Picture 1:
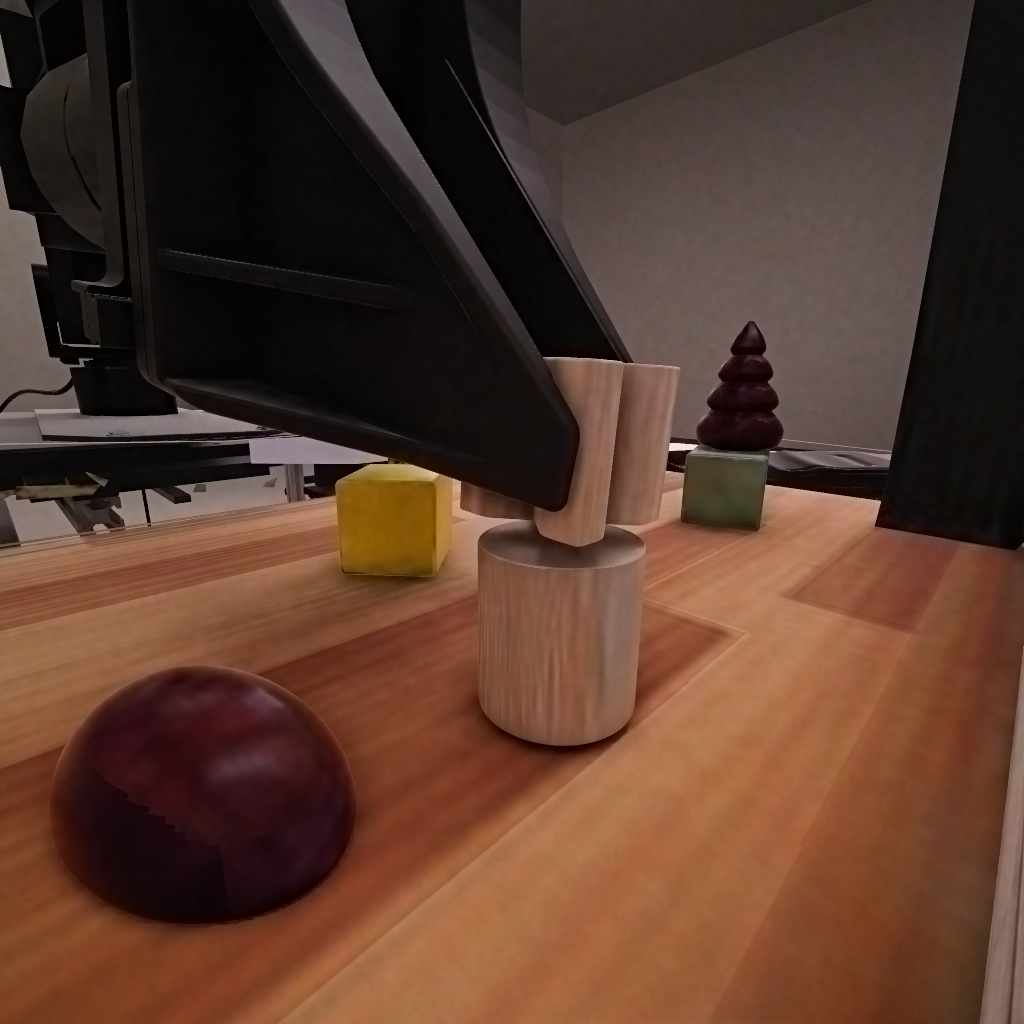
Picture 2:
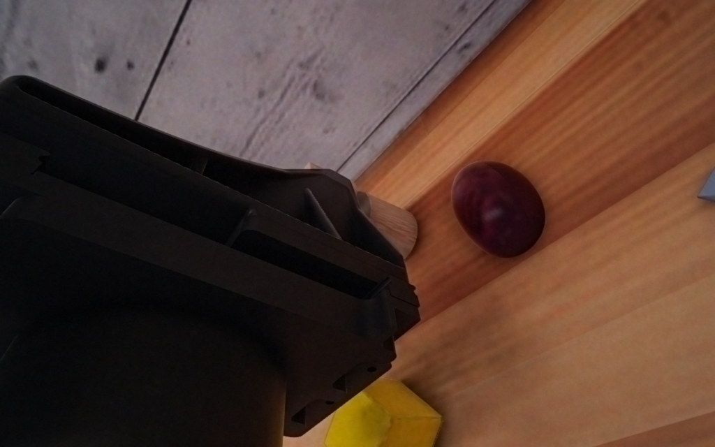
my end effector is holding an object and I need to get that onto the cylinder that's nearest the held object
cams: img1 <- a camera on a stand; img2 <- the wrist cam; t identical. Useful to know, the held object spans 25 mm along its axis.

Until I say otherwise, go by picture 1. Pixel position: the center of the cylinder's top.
x=560, y=539
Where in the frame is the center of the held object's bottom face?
x=560, y=514
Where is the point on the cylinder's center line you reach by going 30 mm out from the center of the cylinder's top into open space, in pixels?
x=567, y=354
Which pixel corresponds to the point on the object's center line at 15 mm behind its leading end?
x=568, y=424
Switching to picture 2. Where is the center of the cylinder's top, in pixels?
x=351, y=219
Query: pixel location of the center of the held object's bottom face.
x=344, y=217
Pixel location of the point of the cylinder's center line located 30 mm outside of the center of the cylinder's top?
x=296, y=198
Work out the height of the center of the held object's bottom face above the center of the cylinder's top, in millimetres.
4.2
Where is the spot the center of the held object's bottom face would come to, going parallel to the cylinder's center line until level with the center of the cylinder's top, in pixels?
x=351, y=220
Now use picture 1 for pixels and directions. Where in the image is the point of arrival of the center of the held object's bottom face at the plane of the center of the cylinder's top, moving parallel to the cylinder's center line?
x=559, y=538
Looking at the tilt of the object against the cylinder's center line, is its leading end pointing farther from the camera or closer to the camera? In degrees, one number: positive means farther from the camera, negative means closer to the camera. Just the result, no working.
1
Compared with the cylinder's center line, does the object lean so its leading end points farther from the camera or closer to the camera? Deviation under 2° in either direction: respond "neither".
neither
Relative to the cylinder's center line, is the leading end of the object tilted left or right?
left
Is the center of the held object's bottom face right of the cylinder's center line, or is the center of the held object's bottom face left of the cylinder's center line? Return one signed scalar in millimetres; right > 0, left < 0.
-0.3
